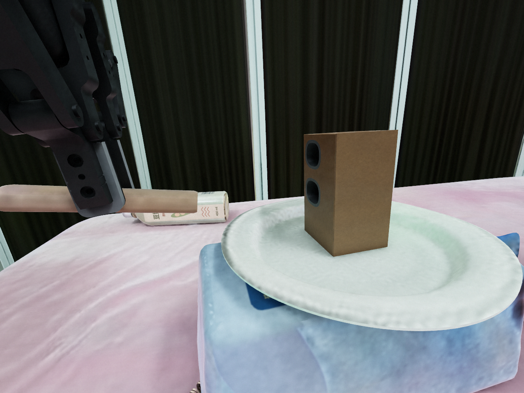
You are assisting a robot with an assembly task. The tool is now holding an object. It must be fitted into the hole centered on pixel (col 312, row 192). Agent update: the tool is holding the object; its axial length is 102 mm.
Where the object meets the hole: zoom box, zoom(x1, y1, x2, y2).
zoom(140, 60, 410, 330)
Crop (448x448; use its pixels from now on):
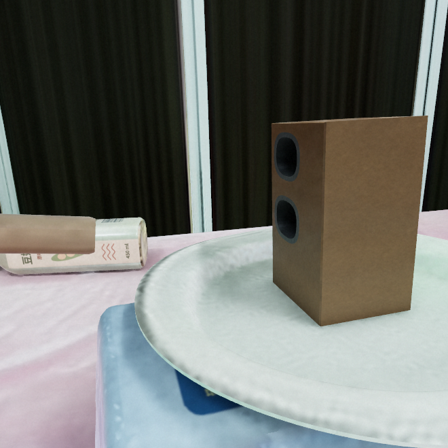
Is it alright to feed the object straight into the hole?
Not yet. Swing the object's rear end 8° toward the bottom of the picture and 5° further from the camera, pivoting on its leading end. Move the object 2.5 mm toward the bottom of the picture and 11.1 mm further from the camera. Then guide it straight in.
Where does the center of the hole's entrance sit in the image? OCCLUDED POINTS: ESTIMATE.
(286, 219)
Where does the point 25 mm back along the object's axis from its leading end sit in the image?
(26, 233)
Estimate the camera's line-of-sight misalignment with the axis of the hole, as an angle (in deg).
66°
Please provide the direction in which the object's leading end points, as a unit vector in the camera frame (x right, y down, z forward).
[0.96, 0.03, 0.28]
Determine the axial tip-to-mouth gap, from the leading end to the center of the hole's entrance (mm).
86.9 mm
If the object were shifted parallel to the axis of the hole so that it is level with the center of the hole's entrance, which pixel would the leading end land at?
(295, 212)
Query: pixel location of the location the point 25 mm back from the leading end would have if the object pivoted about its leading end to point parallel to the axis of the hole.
(28, 242)
